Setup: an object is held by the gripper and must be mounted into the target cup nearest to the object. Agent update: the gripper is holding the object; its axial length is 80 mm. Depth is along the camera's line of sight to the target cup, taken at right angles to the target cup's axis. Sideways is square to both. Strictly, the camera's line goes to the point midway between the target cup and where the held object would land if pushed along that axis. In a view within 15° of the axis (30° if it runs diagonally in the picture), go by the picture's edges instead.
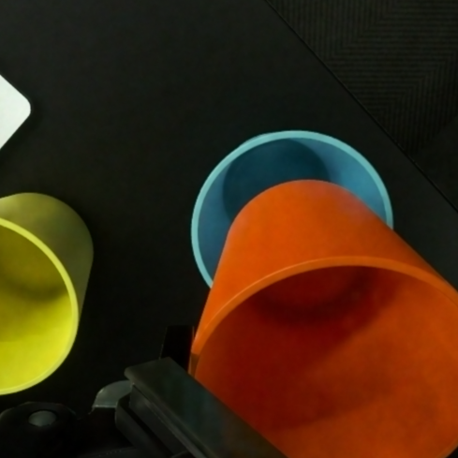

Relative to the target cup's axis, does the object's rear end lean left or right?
left
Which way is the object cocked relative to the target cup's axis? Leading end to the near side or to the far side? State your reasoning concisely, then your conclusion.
If it were straight, the object would be seen about 20° from end-on
It's seen about 27° from end-on
Its rear end leans 27 - 20 = 7° to the far side, so its leading end points to the near side
Answer: near side
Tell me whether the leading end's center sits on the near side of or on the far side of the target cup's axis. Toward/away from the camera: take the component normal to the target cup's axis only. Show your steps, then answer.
Leading end at (303, 252), target cup at (293, 233)
Gap along the axis ≈ 10.6 mm
Pushed straight in, it lands at (299, 244)
Its miss has a component of 11.8 px to the far side
Scale that way ≈ 2.46 px/mm
Offset = 11.8 / 2.46 = 4.8 mm
Answer: far side
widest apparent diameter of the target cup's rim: 190 px
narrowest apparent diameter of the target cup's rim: 180 px
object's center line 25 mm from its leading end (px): (311, 285)
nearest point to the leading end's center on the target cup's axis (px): (296, 241)
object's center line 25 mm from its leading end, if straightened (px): (312, 276)
